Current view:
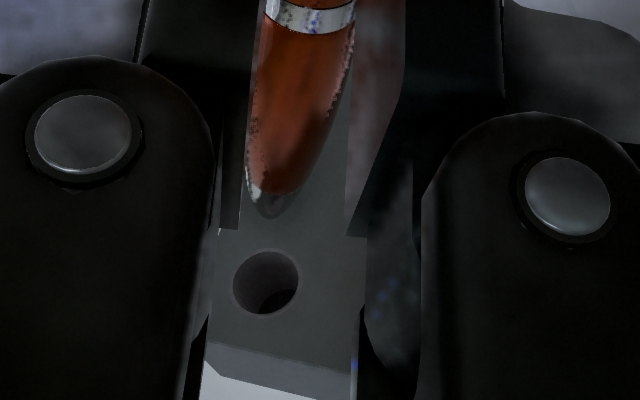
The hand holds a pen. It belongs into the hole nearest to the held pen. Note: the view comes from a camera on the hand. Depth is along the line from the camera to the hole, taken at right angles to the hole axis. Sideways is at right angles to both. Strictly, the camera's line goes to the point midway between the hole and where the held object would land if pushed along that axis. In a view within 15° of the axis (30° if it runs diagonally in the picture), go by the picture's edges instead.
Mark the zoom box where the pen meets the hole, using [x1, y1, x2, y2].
[140, 70, 450, 380]
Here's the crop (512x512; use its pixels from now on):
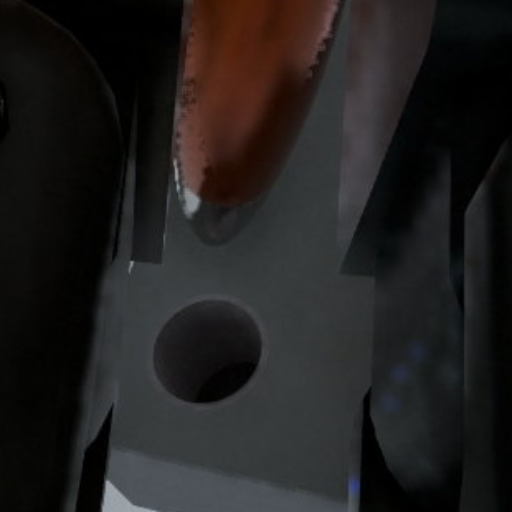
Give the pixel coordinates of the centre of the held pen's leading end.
x=214, y=231
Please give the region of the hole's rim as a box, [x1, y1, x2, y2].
[153, 300, 261, 403]
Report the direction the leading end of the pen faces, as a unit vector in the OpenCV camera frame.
[-0.15, 0.46, 0.88]
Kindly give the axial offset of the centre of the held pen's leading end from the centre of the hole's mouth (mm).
8.6 mm
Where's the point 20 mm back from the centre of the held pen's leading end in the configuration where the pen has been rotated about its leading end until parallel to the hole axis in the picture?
x=161, y=123
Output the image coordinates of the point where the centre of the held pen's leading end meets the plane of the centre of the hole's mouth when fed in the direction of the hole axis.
x=232, y=269
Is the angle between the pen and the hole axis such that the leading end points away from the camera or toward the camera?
Away
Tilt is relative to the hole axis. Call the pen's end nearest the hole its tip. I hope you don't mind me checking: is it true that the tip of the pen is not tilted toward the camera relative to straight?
Yes
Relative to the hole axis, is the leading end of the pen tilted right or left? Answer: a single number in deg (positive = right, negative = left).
-15.5
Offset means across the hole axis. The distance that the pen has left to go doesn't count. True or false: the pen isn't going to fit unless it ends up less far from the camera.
True
